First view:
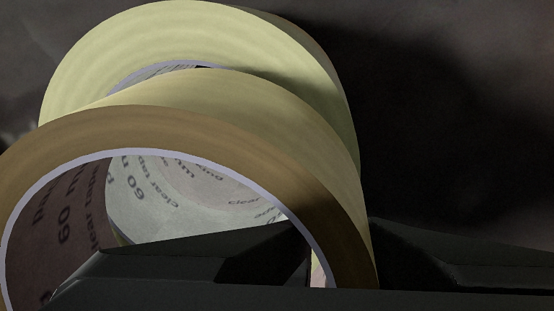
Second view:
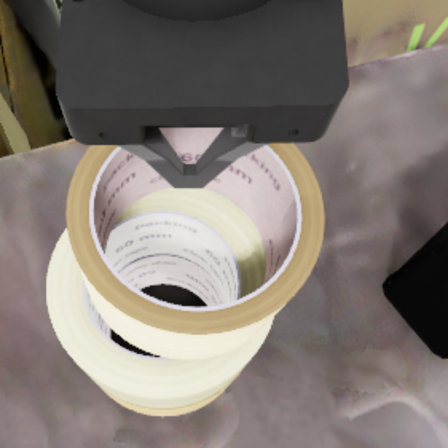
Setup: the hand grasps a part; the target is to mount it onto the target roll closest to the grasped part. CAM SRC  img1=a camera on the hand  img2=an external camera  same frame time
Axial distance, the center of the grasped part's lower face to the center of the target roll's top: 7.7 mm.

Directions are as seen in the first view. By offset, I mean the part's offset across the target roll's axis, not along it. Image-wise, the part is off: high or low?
Low
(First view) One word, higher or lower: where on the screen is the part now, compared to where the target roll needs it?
lower
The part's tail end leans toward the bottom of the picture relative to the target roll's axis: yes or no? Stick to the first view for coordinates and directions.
Yes
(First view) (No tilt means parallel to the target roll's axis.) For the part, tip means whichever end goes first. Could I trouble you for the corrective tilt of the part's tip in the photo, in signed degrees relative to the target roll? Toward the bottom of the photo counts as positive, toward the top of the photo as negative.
+2°
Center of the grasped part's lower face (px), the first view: (215, 215)
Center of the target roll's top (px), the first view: (193, 174)
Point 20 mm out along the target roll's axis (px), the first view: (173, 198)
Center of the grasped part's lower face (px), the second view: (185, 259)
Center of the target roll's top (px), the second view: (161, 282)
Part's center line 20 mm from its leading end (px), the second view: (189, 240)
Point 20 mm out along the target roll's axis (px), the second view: (160, 265)
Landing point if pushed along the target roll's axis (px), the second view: (185, 265)
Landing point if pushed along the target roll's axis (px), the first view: (221, 205)
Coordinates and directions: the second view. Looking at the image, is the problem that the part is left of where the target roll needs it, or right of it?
It's right of it.
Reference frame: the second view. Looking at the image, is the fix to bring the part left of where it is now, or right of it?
The fix is to bring it left.
